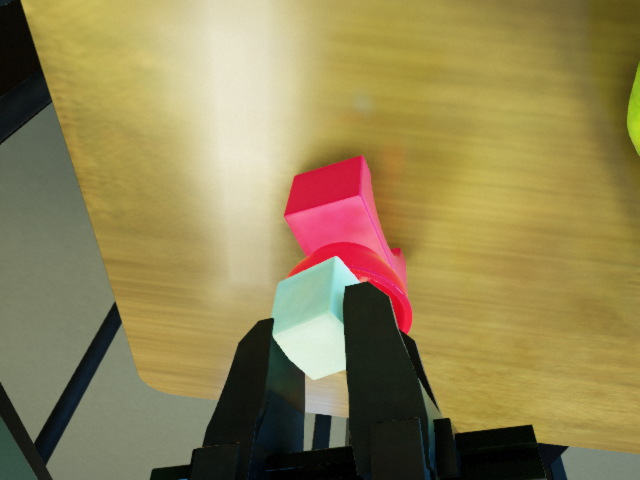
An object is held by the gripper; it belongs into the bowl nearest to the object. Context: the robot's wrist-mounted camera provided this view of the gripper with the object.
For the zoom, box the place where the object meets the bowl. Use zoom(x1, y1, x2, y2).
zoom(220, 130, 510, 420)
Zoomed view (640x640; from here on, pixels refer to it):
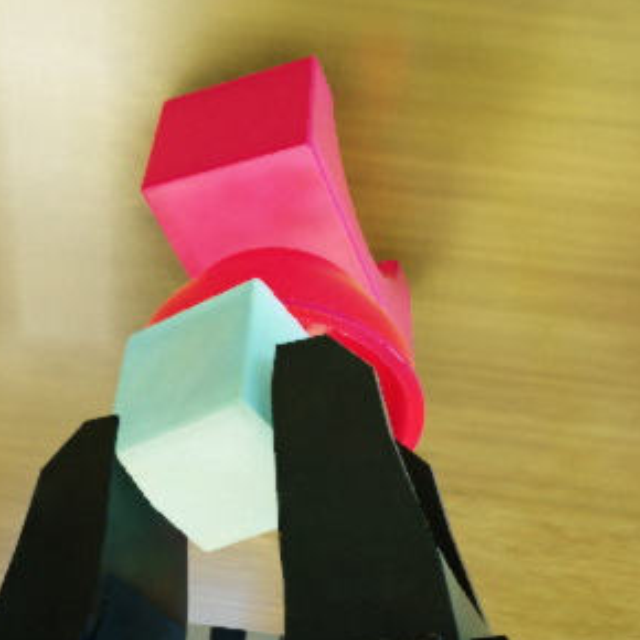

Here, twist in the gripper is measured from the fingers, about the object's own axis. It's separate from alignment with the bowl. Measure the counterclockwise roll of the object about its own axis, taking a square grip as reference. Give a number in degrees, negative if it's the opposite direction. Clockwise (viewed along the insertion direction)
12

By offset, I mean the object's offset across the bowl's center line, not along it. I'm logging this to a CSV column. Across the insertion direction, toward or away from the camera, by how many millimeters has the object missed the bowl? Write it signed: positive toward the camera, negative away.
13

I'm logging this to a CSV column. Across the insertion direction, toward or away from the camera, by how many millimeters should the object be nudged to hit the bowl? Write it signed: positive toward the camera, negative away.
-13

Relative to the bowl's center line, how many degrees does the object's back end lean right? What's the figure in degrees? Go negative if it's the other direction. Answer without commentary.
1

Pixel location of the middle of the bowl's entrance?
(269, 415)

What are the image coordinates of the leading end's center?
(237, 355)

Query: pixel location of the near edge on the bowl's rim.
(281, 317)

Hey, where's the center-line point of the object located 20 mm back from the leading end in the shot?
(226, 464)

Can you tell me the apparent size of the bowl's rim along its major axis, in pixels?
275 px

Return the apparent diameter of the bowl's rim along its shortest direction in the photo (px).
180 px

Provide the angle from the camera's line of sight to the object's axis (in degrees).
46 degrees

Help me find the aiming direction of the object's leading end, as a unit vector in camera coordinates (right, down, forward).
[0.09, -0.64, 0.76]

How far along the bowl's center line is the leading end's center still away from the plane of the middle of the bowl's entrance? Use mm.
1 mm

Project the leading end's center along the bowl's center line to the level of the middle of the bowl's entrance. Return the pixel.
(238, 351)
